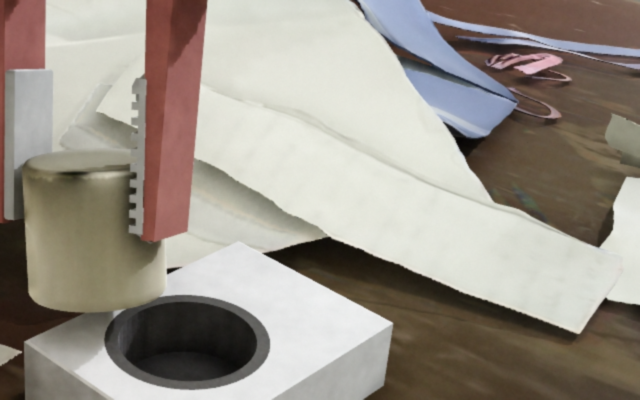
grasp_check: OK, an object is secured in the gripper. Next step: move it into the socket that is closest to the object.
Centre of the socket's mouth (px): (188, 339)
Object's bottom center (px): (98, 292)
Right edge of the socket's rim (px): (257, 340)
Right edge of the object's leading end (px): (166, 289)
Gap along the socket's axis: 9.3 mm
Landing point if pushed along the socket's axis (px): (98, 320)
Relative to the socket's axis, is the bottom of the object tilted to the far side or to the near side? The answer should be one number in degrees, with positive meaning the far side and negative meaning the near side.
-14
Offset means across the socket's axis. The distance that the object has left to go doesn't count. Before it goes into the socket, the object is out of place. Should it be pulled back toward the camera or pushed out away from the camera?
Pulled back
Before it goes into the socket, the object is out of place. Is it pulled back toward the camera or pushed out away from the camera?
Pushed out
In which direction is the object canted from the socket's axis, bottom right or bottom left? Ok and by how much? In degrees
Right, 4°
